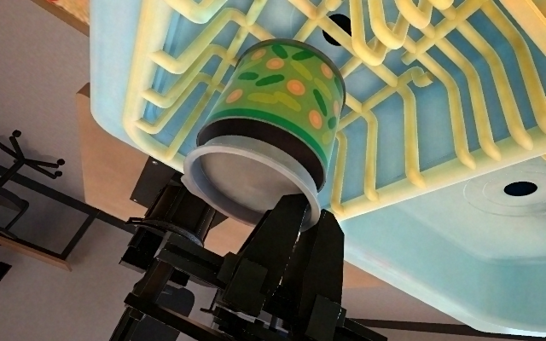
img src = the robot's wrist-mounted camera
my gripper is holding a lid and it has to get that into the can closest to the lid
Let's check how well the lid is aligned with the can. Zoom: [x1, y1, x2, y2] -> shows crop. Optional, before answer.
[150, 50, 370, 270]
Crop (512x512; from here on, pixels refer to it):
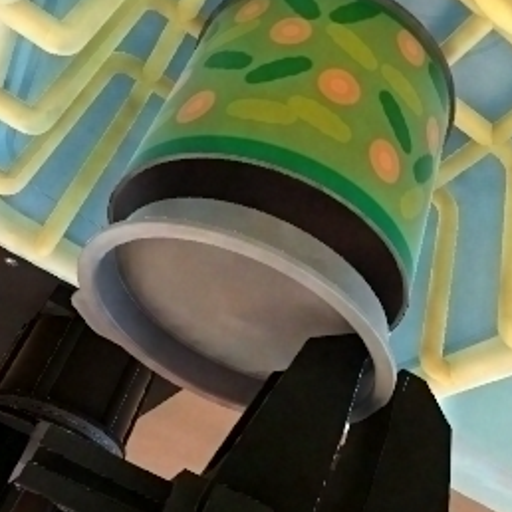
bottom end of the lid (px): (248, 300)
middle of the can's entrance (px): (254, 269)
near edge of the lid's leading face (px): (281, 217)
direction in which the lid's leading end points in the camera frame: [0.33, -0.76, 0.56]
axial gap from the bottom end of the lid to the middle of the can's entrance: 5 mm
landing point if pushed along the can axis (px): (256, 280)
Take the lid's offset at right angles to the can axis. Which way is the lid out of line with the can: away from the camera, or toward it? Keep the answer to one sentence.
It is out of line away from the camera.
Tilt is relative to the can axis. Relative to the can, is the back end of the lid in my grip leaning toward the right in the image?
No
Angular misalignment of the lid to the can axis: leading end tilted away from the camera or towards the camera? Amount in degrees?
away, 1 degree
